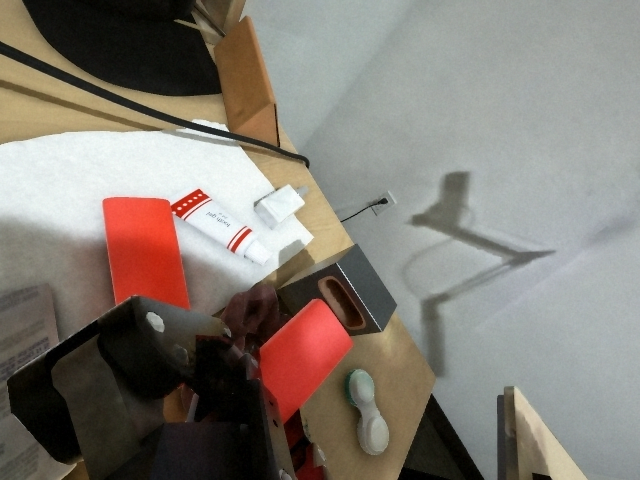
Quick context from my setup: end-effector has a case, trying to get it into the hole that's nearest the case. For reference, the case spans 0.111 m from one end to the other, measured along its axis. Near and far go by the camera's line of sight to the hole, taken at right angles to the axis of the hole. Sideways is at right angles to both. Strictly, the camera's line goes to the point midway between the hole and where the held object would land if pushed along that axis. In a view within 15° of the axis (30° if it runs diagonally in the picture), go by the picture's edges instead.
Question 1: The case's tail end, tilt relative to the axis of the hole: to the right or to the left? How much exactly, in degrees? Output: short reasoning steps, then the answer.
Leading end at (332, 321)
50 mm back along its center line: (277, 379)
If it were straight, that would be at (285, 380)
The difference has a component of 7.3 px to the left
At about 1.8 px/mm, that's 7.3 / 1.8 = 4.1 mm
Its tail end leans asin(4.1 / 50) = 5° that way, so its leading end points to the right
Answer: Left, 5 deg

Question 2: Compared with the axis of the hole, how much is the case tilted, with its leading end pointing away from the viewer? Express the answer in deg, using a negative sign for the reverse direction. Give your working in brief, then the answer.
If it were straight, the case would be seen about 54° from end-on
It's seen about 70° from end-on
Its tail end leans 70 - 54 = 16° away from the viewer, so its leading end points toward the viewer
Answer: -16

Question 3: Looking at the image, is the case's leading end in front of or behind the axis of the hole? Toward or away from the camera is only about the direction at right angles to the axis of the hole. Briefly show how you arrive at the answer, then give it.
Leading end at (332, 321), hole at (341, 303)
Gap along the axis ≈ 19.9 mm
Pushed straight in, it lands at (346, 305)
Its miss has a component of 2.3 px toward the viewer
Scale that way ≈ 0.84 px/mm
Offset = 2.3 / 0.84 = 2.7 mm
Answer: In front

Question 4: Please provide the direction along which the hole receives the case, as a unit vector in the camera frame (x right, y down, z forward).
[0.56, -0.41, 0.72]

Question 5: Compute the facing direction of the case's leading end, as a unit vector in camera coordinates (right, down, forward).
[0.69, -0.52, 0.51]
